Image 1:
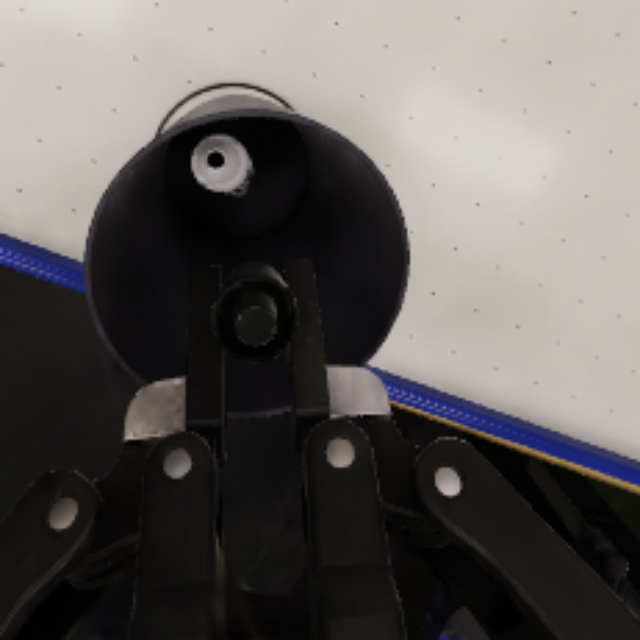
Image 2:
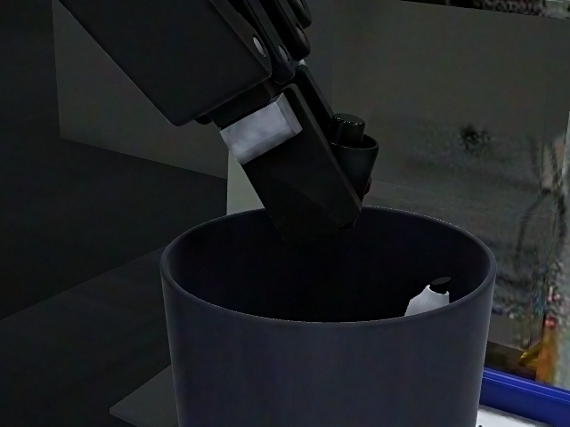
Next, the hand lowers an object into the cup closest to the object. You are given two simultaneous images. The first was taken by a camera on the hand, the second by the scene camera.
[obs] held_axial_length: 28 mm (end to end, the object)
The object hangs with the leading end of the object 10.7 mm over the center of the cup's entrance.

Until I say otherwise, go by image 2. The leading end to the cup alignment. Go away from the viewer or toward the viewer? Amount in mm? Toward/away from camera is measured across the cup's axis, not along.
0.2 mm toward
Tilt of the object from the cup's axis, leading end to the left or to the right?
Left
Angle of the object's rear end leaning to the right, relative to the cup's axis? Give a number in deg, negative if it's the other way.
+13
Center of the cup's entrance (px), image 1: (251,272)
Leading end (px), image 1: (253,292)
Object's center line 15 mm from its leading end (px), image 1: (254,308)
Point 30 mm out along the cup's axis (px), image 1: (258,329)
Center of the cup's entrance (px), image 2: (327,257)
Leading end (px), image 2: (325,218)
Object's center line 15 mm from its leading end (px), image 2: (338,165)
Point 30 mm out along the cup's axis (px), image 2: (328,148)
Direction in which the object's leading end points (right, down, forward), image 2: [-0.21, 0.92, 0.33]
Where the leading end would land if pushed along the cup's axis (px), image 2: (324,256)
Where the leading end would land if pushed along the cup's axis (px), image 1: (250,275)
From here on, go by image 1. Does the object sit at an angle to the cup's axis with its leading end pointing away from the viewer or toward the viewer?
Away
